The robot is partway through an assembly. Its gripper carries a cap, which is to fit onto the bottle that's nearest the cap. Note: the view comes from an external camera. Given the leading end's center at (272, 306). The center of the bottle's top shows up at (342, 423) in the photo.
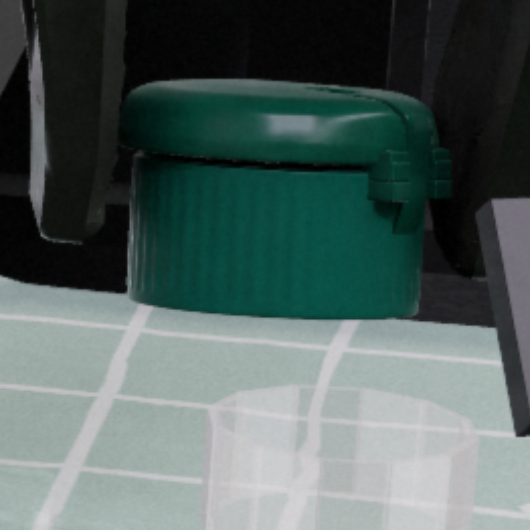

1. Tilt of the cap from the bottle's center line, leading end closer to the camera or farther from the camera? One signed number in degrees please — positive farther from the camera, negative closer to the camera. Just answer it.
-10.2
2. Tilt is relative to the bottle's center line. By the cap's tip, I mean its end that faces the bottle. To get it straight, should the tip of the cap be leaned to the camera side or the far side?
Lean it 10.2° to the far side.
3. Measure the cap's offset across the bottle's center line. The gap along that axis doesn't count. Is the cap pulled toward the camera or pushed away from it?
pushed
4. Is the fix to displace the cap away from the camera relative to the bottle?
No
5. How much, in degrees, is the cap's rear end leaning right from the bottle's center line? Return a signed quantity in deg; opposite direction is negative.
-1.5
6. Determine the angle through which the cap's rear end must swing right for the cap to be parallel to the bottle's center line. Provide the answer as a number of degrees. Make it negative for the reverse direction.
1.5
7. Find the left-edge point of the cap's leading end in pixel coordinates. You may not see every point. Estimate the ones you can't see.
(126, 299)
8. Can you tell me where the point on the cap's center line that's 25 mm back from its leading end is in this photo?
(283, 87)
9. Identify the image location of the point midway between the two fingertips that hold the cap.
(268, 229)
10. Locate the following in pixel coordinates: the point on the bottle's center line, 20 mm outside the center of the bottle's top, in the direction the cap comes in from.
(355, 254)
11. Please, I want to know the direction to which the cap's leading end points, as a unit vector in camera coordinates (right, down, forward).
[-0.05, 0.99, 0.11]
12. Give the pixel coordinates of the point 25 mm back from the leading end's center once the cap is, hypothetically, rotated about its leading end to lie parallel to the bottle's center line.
(288, 93)
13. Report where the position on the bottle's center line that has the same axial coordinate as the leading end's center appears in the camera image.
(350, 315)
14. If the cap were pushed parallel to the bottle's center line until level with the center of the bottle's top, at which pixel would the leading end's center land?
(264, 414)
